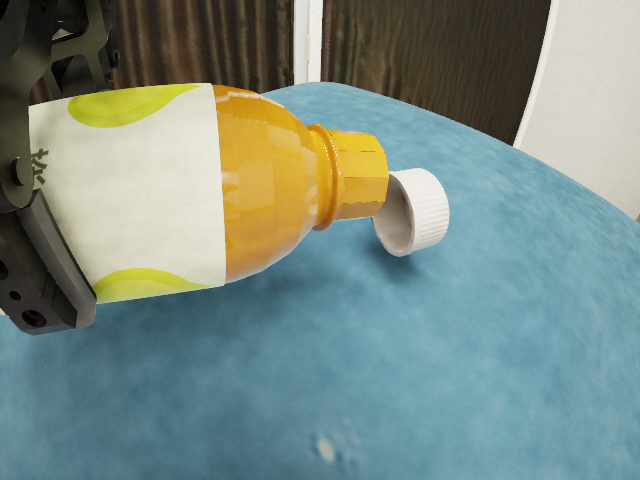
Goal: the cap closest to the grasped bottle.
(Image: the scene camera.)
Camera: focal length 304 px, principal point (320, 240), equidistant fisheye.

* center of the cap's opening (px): (389, 215)
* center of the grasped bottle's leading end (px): (361, 175)
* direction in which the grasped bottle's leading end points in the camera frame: [0.90, -0.12, 0.41]
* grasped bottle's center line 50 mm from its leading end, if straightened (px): (237, 199)
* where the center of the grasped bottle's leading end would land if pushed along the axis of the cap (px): (398, 169)
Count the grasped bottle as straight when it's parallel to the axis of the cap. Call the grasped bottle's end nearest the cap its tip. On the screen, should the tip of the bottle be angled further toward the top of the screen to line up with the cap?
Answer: Yes
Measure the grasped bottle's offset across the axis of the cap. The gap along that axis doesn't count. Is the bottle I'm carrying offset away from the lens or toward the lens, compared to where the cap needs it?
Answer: It's offset toward the lens.
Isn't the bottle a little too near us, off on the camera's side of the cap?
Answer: Yes
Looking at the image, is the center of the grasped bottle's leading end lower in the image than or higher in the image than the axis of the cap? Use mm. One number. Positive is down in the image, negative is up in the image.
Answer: -19.3
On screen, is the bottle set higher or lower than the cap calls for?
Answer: higher
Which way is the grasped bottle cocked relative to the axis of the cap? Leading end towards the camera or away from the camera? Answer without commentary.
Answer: away
